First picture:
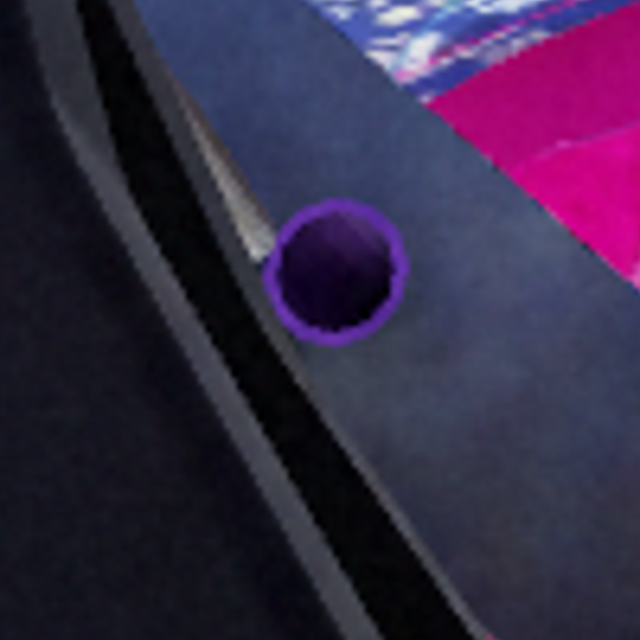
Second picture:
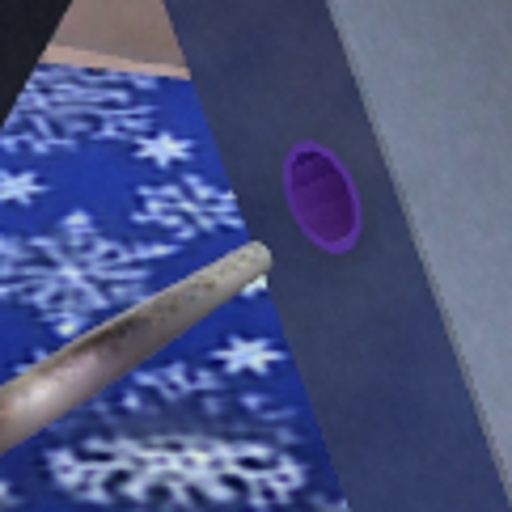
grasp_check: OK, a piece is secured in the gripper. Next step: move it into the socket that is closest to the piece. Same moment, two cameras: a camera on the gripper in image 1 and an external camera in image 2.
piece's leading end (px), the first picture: [261, 243]
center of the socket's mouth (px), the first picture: [335, 271]
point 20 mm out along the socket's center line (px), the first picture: [255, 198]
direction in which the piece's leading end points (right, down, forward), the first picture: [0.31, 0.49, 0.81]
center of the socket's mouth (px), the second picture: [322, 196]
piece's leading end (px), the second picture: [266, 251]
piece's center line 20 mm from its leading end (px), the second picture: [81, 370]
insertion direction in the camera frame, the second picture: [0.76, -0.32, 0.57]
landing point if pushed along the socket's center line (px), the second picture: [343, 218]
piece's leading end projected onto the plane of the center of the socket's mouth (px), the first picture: [294, 272]

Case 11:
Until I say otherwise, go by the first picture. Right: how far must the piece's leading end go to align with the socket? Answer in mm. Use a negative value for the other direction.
2.8

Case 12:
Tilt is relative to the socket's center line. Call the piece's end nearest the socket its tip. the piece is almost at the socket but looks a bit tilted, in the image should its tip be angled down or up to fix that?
its tip should be angled up.

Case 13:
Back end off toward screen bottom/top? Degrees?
Toward screen top, 9°

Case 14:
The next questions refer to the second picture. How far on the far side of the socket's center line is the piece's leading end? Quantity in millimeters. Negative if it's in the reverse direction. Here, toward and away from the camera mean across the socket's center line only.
-1.6

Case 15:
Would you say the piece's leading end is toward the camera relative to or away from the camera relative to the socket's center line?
toward
